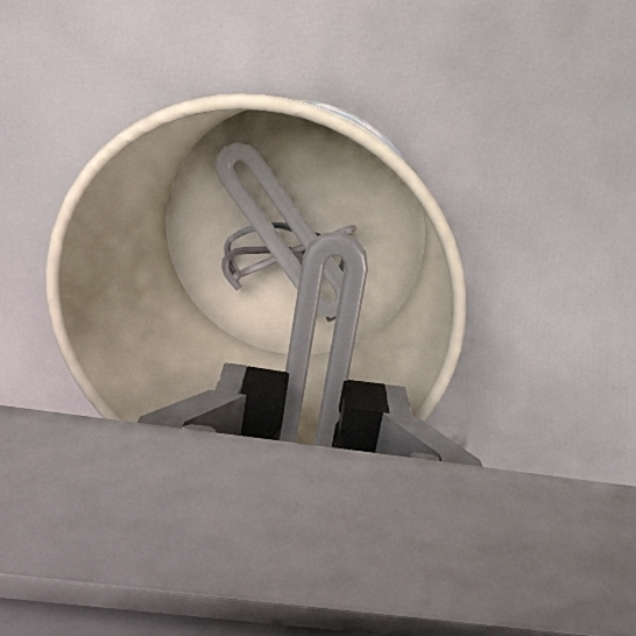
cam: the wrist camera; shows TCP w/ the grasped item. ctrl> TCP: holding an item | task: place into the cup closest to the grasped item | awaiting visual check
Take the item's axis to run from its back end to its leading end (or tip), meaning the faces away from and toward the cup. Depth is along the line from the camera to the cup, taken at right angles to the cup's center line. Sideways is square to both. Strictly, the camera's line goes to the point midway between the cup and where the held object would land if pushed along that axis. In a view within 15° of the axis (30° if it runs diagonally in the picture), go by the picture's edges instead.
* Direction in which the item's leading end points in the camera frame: [-0.06, -0.32, 0.95]
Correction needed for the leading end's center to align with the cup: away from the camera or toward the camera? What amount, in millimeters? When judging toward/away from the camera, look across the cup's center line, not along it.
Toward, 3.4 mm
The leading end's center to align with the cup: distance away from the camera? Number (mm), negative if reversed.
-3.4
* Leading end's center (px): [319, 357]
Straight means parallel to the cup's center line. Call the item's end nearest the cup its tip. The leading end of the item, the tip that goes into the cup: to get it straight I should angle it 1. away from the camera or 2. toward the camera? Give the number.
2
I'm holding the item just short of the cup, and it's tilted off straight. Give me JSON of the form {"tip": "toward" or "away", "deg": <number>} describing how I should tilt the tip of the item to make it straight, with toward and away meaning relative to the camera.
{"tip": "toward", "deg": 3}
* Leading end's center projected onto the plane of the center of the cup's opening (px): [320, 352]
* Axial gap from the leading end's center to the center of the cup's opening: 2.9 mm
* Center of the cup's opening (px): [254, 312]
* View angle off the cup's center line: 25°
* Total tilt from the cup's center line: 6°
